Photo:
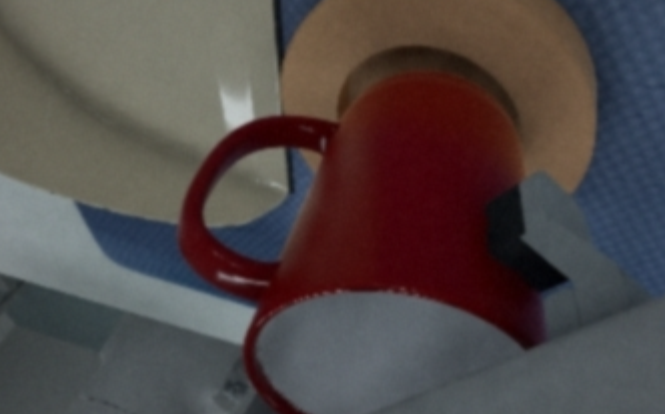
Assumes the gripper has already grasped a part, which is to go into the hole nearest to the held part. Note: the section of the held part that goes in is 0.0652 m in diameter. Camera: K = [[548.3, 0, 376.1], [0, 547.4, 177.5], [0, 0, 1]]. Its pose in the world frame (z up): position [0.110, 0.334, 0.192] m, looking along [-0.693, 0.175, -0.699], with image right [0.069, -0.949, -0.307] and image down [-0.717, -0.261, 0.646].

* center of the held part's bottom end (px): [427, 146]
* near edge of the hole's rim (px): [456, 53]
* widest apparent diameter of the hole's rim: 189 px
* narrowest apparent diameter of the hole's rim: 148 px
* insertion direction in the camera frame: [0.31, -0.65, 0.70]
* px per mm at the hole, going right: 2.7
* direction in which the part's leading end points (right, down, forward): [0.15, -0.62, 0.77]
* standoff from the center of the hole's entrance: 8.6 mm
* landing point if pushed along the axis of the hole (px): [432, 131]

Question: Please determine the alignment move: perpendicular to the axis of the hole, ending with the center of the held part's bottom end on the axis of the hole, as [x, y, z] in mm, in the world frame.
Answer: [-0.6, 2.8, 0.0]

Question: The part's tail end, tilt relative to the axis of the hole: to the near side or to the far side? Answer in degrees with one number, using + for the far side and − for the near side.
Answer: -6

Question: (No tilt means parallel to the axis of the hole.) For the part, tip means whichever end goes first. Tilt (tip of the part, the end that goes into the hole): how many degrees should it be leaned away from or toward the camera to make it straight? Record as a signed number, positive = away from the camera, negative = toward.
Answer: -6°

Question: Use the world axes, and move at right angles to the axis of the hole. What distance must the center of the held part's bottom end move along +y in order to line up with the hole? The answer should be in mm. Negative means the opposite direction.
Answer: 2.8

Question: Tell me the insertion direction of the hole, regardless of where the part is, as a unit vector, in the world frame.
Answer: [0.00, 0.00, -1.00]

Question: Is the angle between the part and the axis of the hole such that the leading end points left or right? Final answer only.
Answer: left

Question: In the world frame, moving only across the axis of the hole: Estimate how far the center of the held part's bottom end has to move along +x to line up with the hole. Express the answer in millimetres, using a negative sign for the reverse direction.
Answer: -0.6
